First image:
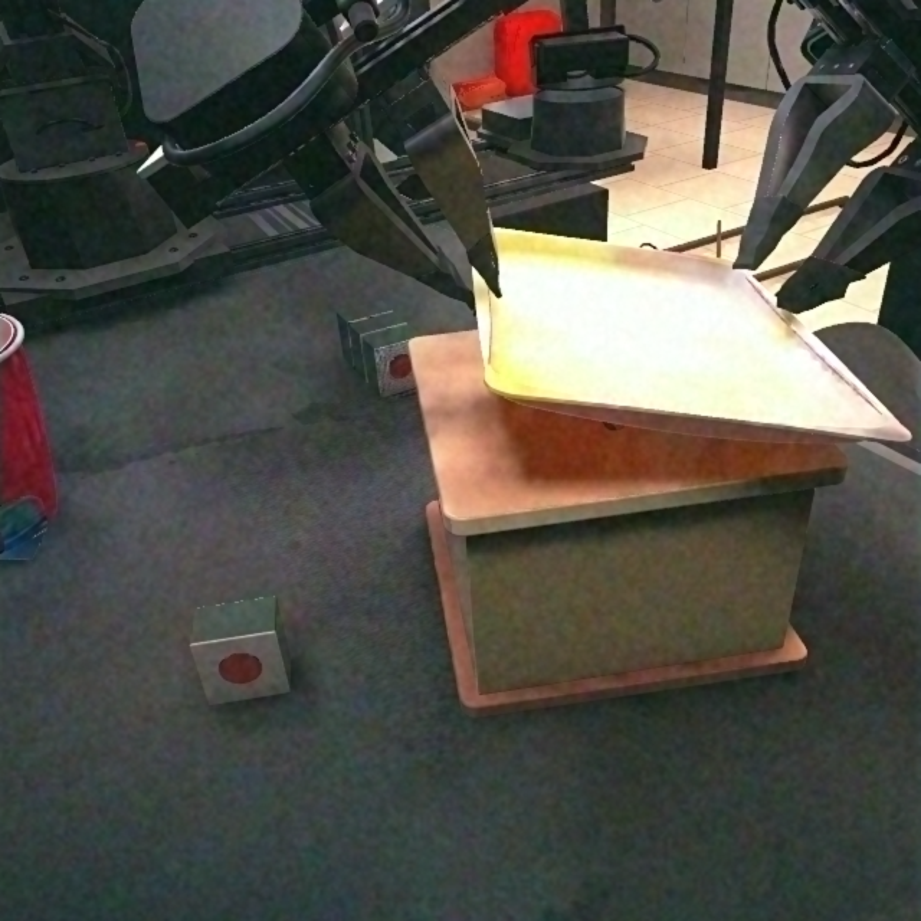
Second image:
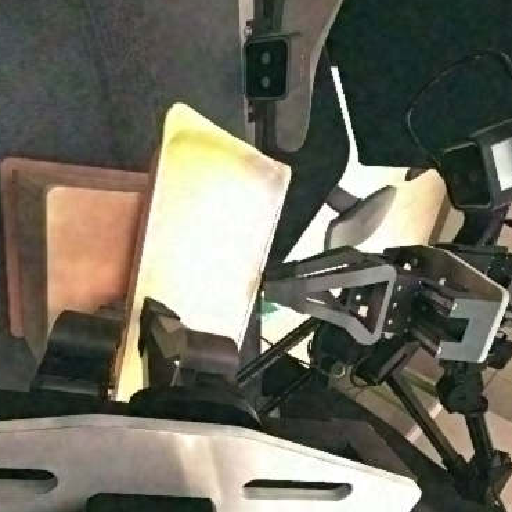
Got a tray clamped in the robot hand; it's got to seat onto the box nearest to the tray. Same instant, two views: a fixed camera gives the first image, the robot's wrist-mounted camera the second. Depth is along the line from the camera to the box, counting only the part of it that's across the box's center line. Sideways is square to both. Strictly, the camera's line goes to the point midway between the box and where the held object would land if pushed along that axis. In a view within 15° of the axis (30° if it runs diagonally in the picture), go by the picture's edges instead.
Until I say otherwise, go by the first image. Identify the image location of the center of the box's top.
(597, 391)
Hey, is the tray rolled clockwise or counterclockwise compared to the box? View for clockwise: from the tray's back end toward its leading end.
Clockwise
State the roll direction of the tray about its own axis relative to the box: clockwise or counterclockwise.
Clockwise
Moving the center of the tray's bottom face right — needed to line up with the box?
No
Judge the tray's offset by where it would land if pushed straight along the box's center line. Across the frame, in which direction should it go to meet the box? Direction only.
left
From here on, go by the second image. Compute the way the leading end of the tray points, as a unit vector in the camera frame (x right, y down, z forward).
[-0.76, -0.36, 0.54]
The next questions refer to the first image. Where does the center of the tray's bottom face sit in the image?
(636, 334)
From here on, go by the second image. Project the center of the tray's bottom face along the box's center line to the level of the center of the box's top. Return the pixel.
(178, 288)
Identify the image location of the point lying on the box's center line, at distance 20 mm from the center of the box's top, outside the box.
(171, 315)
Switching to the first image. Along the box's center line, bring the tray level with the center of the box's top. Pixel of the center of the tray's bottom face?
(633, 376)
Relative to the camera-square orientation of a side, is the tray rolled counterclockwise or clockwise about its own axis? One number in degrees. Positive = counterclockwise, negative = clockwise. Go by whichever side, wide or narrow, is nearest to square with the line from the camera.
+15.9
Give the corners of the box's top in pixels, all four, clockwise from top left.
(405, 337), (703, 301), (857, 464), (444, 521)
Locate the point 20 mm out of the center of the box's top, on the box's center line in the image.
(599, 348)
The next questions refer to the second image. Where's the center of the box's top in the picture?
(155, 303)
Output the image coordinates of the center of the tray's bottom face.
(194, 300)
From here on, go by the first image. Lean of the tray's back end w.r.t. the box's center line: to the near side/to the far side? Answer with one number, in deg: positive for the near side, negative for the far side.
-6.9
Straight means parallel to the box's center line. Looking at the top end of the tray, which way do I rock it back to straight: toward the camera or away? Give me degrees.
Toward the camera, 6.9°
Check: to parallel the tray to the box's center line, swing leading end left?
No
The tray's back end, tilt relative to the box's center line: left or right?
Right
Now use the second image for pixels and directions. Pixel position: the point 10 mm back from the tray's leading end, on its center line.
(206, 305)
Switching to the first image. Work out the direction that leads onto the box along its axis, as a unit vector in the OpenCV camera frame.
[0.06, 0.83, 0.55]
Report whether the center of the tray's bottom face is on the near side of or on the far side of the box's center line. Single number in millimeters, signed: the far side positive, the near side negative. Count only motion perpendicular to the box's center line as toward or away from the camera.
+14
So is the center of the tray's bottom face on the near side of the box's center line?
No
